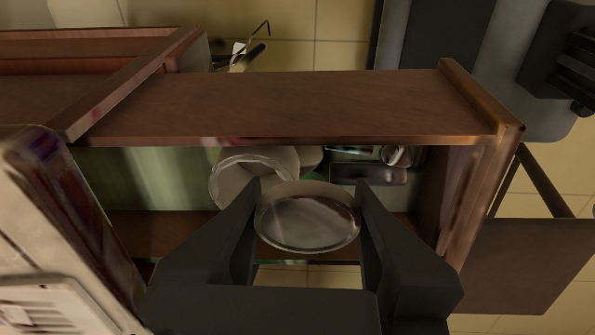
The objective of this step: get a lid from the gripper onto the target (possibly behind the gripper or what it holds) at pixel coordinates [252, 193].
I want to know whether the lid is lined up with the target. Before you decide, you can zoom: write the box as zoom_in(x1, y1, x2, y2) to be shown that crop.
zoom_in(120, 35, 420, 335)
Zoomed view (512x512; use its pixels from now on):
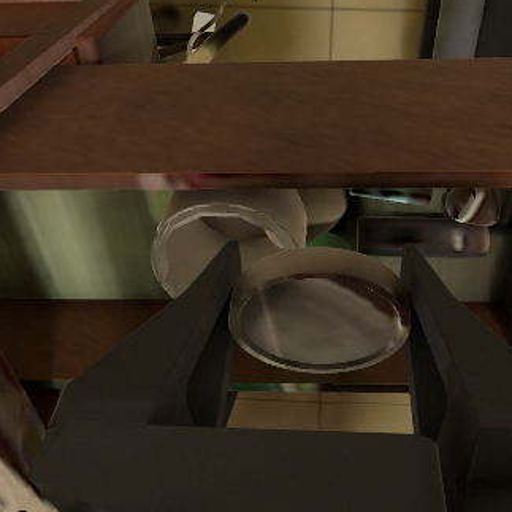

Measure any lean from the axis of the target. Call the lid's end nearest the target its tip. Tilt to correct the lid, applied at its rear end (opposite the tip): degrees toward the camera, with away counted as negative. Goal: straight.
10°

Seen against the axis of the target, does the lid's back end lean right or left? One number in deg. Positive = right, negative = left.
1
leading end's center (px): (319, 303)
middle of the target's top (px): (226, 270)
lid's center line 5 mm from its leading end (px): (319, 317)
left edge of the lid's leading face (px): (231, 294)
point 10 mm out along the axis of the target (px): (221, 291)
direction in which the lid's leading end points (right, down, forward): [0.04, -0.73, 0.68]
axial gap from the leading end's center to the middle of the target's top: 13.6 mm
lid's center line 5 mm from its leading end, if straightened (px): (319, 315)
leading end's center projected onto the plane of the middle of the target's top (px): (319, 273)
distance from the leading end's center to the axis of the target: 30.2 mm
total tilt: 10°
